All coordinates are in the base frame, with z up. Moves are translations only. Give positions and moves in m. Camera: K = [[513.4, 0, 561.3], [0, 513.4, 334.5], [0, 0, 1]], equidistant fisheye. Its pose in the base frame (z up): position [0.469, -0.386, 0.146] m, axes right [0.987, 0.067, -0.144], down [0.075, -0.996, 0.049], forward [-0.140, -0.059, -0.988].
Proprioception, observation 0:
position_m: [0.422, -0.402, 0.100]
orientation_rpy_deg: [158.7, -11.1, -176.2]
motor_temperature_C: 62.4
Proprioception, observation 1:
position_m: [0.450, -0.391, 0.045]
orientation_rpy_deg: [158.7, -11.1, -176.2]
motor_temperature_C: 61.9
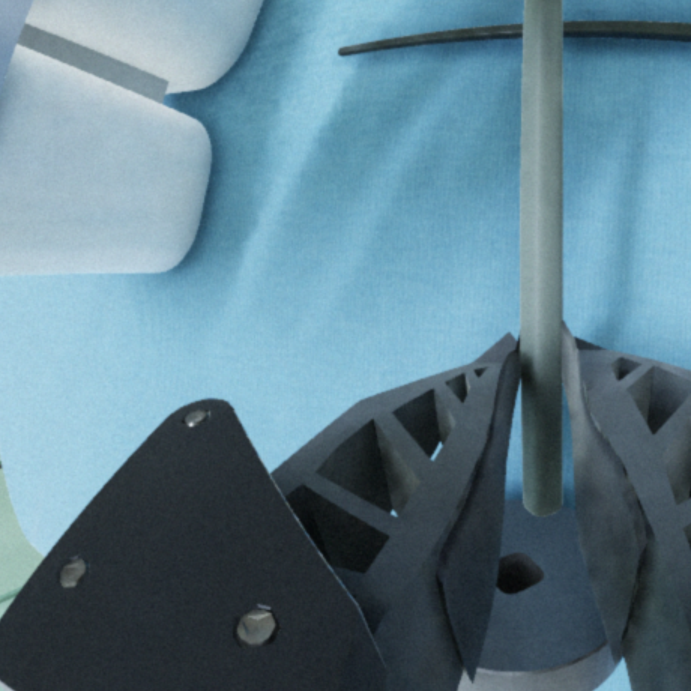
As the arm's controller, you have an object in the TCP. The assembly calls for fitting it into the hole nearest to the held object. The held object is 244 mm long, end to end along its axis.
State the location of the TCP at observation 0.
[0.422, -0.402, 0.100]

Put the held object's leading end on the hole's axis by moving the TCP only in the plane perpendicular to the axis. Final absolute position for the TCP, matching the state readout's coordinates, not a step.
[0.443, -0.390, 0.043]

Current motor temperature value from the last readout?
61.9 C
